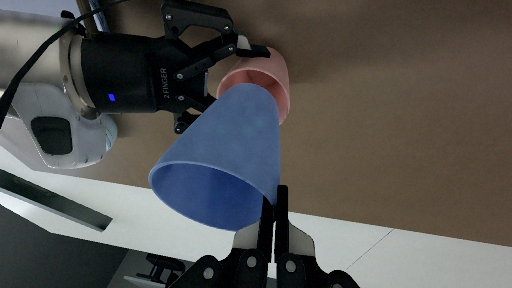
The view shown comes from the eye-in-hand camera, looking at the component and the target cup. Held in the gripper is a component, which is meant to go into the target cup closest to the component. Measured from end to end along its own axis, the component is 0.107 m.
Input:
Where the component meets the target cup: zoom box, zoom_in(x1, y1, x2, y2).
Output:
zoom_in(150, 20, 360, 230)
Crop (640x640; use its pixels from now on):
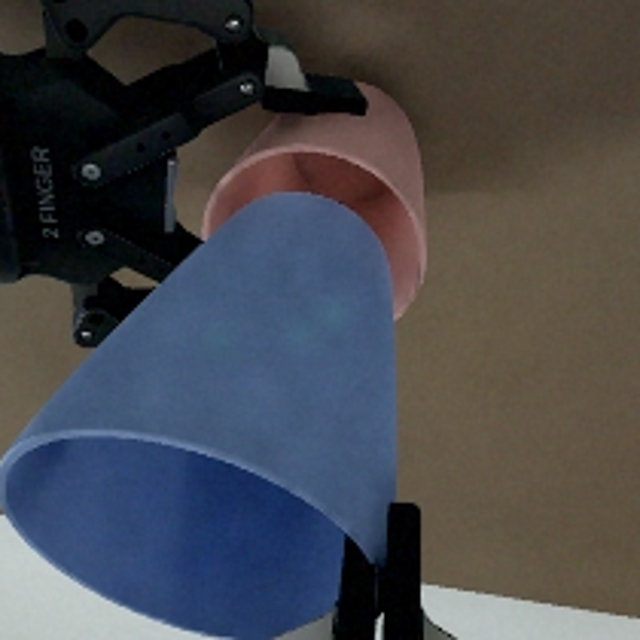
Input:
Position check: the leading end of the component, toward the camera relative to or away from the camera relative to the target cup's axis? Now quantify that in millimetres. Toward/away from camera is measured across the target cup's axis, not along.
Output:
Toward, 4.6 mm
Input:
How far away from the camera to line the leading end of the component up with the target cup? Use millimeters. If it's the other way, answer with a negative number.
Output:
4.6
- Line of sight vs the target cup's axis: 34.1 deg
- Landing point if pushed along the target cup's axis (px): (313, 245)
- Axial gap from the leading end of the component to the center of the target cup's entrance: 13.7 mm
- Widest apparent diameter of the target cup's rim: 215 px
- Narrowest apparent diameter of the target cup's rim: 181 px
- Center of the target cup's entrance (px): (312, 256)
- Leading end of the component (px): (306, 267)
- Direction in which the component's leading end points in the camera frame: [0.21, -0.70, 0.69]
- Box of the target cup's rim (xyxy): [208, 151, 418, 339]
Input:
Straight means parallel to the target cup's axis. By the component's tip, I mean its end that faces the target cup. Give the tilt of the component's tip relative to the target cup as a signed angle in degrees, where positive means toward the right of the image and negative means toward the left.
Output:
+1.6°
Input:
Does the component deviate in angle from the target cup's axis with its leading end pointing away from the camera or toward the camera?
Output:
Toward
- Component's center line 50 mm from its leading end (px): (264, 372)
